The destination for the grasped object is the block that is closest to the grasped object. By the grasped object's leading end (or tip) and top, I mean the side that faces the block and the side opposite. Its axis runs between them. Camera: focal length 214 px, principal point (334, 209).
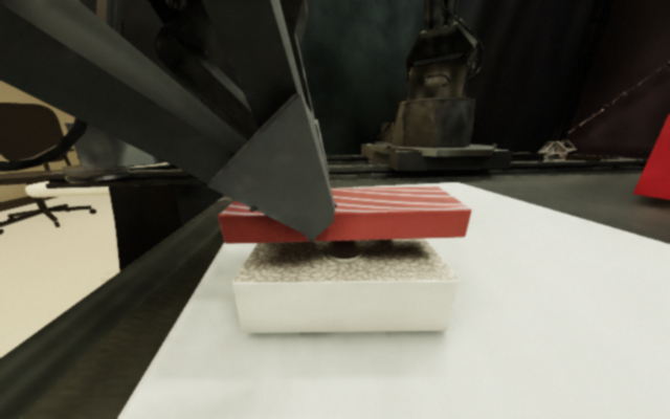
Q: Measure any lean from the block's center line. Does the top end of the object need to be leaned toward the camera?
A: No
